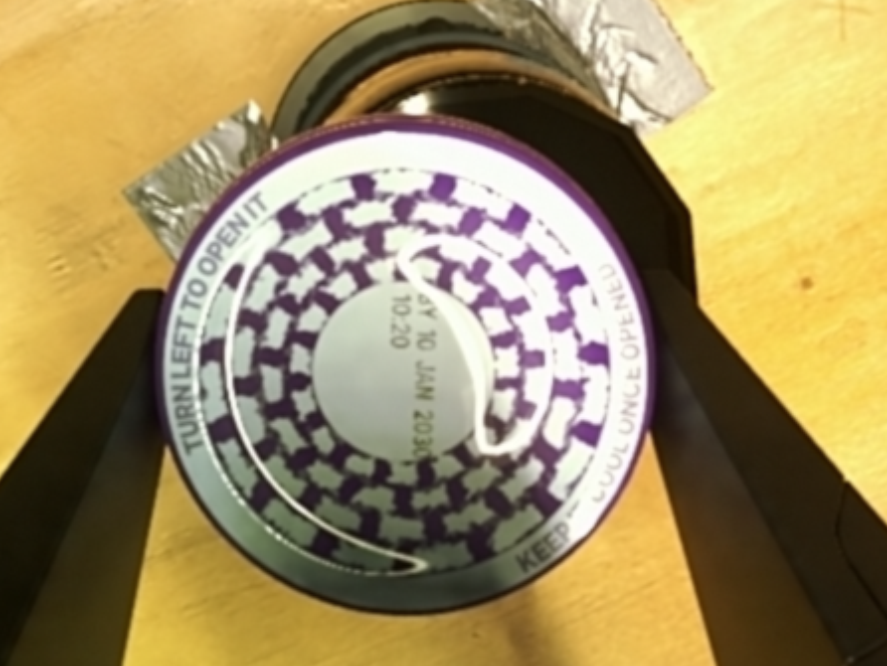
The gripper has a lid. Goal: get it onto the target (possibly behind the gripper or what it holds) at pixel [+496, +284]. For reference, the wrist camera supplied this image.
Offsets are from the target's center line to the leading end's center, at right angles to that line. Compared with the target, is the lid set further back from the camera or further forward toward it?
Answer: Further back
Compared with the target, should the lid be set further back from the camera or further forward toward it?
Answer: Further forward
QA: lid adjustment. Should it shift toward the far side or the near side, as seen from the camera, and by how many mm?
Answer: Near side, 3.8 mm
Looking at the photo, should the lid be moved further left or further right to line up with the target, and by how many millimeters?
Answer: Further right, 15.8 mm
